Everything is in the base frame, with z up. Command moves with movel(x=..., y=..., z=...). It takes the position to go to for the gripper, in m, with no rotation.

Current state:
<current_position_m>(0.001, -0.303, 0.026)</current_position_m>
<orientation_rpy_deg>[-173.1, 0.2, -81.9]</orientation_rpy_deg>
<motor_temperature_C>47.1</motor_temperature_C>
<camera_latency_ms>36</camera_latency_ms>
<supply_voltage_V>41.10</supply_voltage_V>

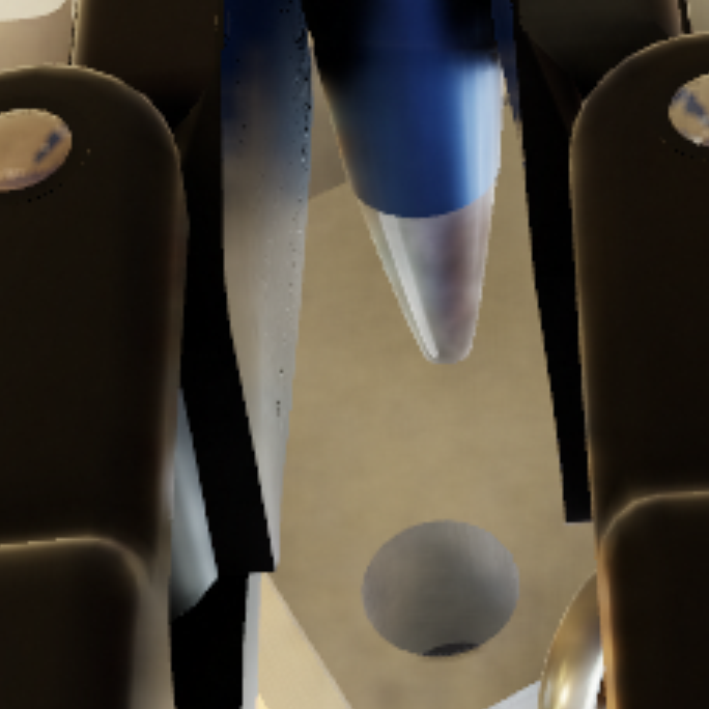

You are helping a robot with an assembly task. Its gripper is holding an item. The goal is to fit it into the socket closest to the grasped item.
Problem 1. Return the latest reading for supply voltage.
41.10 V

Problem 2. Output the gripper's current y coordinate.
-0.303
